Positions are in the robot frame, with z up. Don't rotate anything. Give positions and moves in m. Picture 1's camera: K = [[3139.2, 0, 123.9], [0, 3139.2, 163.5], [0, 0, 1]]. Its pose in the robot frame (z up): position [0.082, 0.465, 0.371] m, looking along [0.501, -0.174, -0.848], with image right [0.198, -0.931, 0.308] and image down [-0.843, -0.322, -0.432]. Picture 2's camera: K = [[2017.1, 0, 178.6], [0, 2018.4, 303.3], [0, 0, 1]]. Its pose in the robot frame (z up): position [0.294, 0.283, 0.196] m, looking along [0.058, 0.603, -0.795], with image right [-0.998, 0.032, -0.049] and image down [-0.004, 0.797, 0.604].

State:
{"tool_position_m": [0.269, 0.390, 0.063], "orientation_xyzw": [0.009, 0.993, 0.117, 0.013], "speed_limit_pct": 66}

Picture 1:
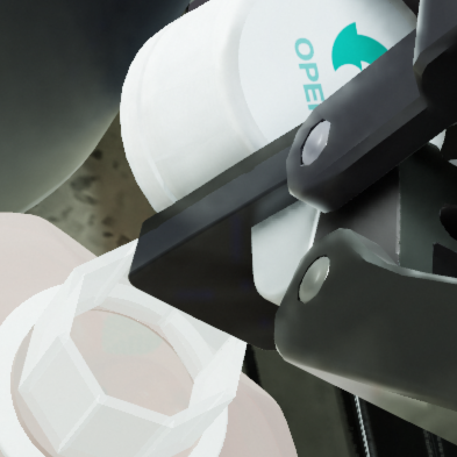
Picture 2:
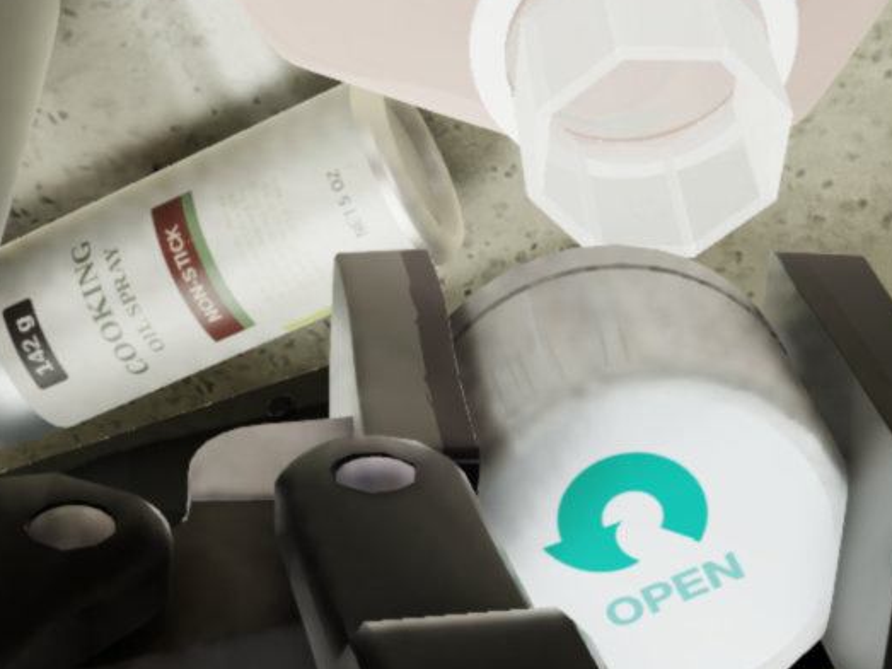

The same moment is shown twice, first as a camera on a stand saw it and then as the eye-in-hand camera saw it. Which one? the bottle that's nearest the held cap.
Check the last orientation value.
[0.009, 0.993, 0.117, 0.013]
